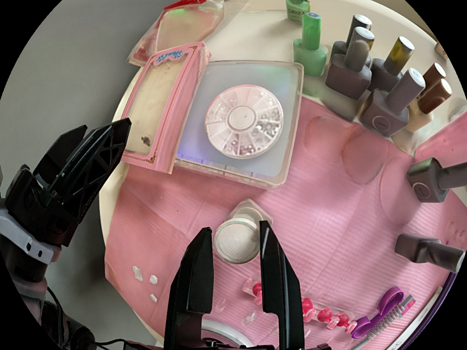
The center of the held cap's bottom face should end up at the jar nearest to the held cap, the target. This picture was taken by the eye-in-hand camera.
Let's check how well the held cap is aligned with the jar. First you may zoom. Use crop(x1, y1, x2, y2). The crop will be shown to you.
crop(180, 180, 290, 290)
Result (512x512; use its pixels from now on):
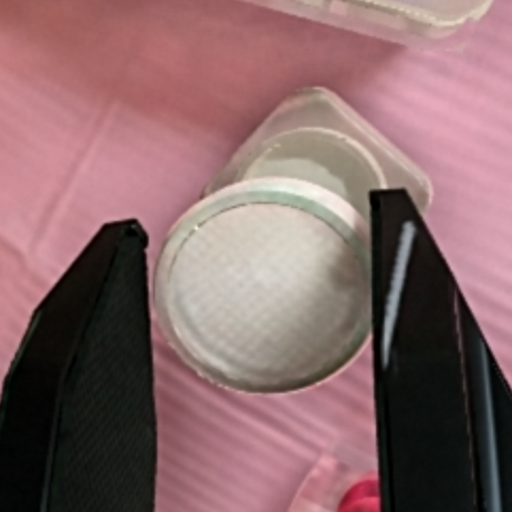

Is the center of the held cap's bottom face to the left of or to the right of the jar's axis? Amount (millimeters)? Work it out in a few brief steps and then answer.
Leading end at (272, 282), jar at (303, 206)
Gap along the axis ≈ 19.0 mm
Pushed straight on, it lands at (301, 254)
Its miss has a component of 1.9 px to the left
Scale that way ≈ 6.11 px/mm
Offset = 1.9 / 6.11 = 0.3 mm
Answer: left, 0.3 mm

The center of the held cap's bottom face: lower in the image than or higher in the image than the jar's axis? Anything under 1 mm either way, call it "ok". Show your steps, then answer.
Leading end at (272, 282), jar at (303, 206)
Gap along the axis ≈ 19.0 mm
Pushed straight on, it lands at (301, 254)
Its miss has a component of 48.3 px toward the bottom of the picture
Scale that way ≈ 6.04 px/mm
Offset = 48.3 / 6.04 = 8.0 mm
Answer: lower
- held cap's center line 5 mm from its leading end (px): (266, 293)
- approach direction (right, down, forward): [0.28, 0.13, 0.95]
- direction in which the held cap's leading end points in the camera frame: [0.19, 0.09, 0.98]
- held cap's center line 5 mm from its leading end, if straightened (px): (262, 291)
